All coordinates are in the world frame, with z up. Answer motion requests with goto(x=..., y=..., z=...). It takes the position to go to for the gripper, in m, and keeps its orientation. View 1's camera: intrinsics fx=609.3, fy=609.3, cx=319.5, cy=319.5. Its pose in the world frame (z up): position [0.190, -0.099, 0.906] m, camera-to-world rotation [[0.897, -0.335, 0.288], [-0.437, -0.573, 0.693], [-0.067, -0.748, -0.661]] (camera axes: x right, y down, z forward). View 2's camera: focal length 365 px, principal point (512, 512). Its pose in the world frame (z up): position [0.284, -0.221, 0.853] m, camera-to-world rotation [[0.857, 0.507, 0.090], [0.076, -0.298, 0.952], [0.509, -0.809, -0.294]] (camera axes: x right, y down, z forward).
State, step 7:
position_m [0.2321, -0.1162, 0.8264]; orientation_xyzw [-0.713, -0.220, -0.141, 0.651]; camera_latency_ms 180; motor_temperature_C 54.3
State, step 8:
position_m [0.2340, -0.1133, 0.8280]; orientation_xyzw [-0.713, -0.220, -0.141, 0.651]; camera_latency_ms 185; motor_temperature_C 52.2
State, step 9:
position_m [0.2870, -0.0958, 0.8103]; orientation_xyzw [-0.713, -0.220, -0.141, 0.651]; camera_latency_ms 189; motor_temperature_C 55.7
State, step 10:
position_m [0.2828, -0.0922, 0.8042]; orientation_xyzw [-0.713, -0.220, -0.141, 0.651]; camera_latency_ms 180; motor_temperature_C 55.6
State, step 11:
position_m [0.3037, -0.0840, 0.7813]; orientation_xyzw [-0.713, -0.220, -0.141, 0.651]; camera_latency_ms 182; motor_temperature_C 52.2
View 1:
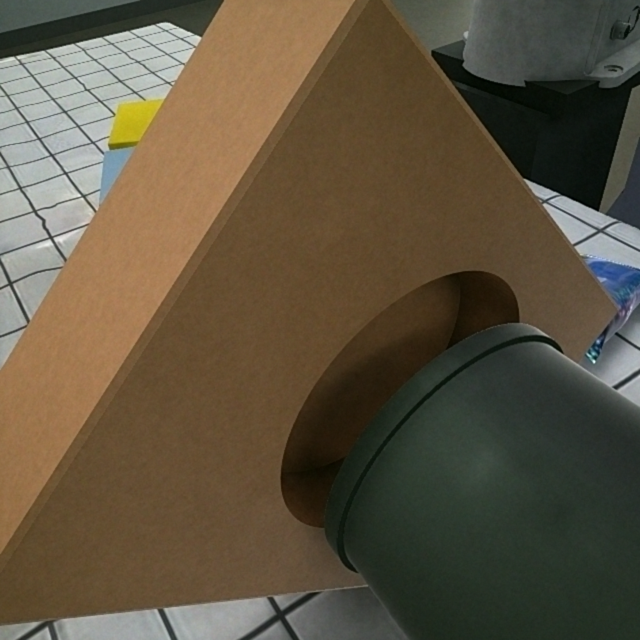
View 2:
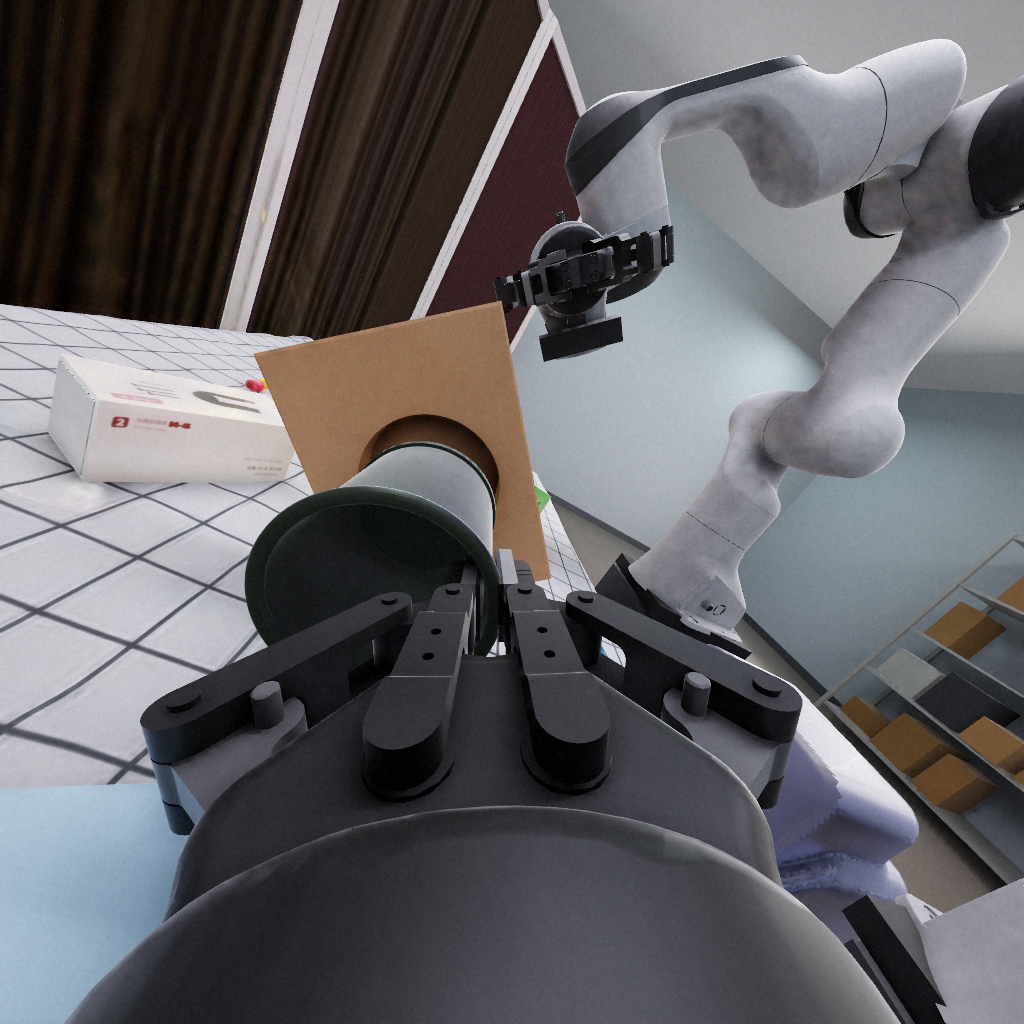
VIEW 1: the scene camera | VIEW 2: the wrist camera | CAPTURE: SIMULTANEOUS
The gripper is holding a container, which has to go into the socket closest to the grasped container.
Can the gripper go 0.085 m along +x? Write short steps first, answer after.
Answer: Now at [0.3037, -0.0840, 0.7813]
Move by [0.0850, 0.0000, 0.0000]
x: 0.3037 + 0.0850 = 0.3887
y: -0.0840 + 0.0000 = -0.0840
z: 0.7813 + 0.0000 = 0.7813
Answer: goto(x=0.3887, y=-0.0840, z=0.7813)
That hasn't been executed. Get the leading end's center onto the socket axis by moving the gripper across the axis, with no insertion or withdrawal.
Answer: goto(x=0.2993, y=-0.0847, z=0.7927)
